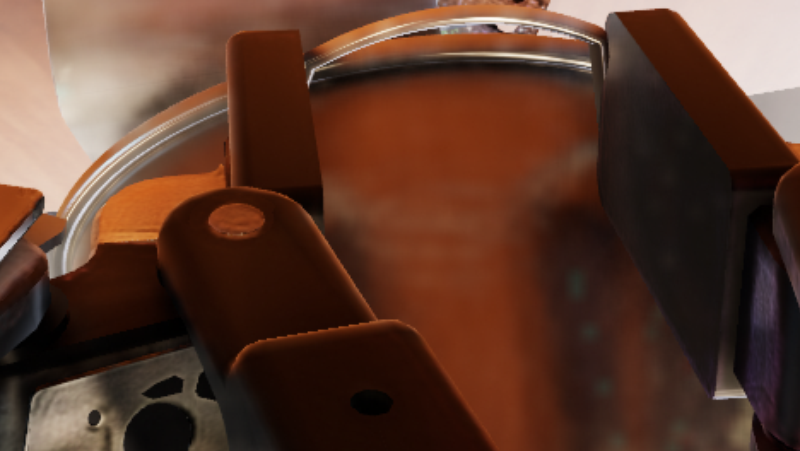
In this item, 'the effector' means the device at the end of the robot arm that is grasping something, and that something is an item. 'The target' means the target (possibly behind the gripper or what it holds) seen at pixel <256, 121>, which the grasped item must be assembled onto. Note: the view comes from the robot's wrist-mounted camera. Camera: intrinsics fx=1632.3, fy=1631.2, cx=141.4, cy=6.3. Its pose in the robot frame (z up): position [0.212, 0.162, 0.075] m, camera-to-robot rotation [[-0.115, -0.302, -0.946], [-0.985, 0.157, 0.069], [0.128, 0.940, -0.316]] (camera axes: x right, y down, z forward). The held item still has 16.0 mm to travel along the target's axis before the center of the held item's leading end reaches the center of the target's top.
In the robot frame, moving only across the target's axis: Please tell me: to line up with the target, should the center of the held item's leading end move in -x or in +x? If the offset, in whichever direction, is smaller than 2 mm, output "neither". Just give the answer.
+x

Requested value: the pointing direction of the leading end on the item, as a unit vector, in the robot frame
[-0.32, -0.04, -0.95]

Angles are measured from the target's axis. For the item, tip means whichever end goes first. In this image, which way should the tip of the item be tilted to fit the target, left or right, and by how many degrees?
Left, 2 degrees

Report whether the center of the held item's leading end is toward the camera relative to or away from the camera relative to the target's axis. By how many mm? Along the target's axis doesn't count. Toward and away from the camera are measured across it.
Away, 15.4 mm

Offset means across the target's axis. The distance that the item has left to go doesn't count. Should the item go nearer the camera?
Yes

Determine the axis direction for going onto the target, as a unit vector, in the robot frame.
[0.00, 0.00, -1.00]

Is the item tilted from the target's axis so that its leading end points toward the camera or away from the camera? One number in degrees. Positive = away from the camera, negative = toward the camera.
19

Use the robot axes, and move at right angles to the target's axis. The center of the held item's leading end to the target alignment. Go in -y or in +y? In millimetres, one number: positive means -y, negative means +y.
-16.8
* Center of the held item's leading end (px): (403, 242)
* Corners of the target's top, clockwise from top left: (57, 121), (447, 61), (433, 120), (92, 172)
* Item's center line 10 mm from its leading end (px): (413, 309)
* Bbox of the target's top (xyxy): [57, 61, 447, 172]
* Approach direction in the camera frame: [-0.13, -0.94, 0.32]
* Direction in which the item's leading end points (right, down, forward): [-0.04, -0.80, 0.60]
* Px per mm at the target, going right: 7.7
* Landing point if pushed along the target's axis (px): (382, 127)
